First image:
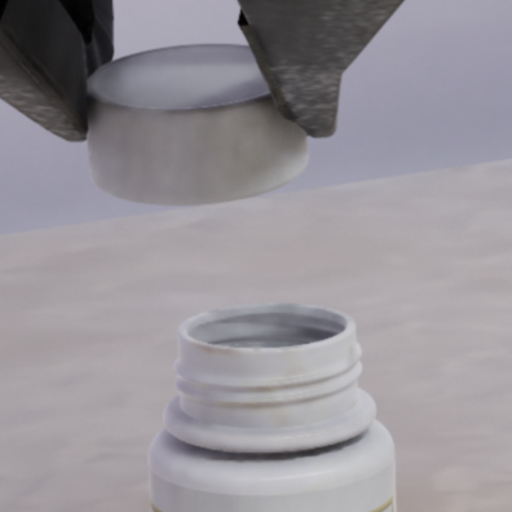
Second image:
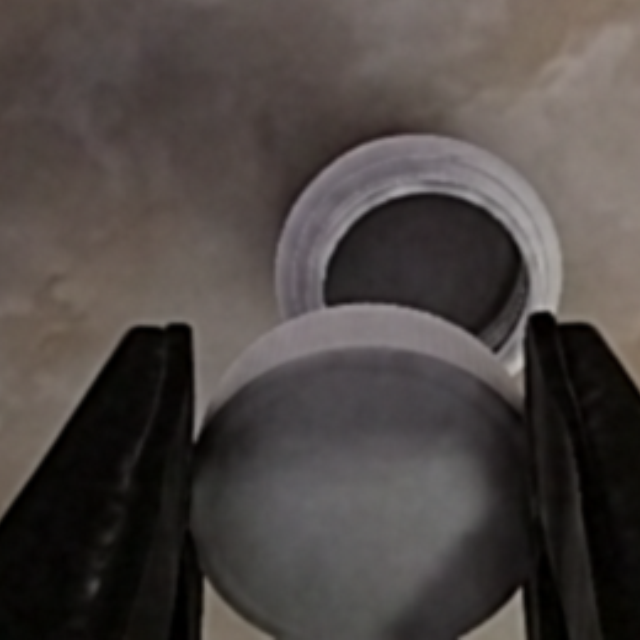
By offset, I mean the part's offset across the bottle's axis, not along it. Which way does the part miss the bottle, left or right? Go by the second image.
left
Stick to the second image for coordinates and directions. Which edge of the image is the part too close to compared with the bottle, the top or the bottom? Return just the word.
bottom
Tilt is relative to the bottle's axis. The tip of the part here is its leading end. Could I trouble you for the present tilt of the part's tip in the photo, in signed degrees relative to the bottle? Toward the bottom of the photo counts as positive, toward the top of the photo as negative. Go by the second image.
-7°
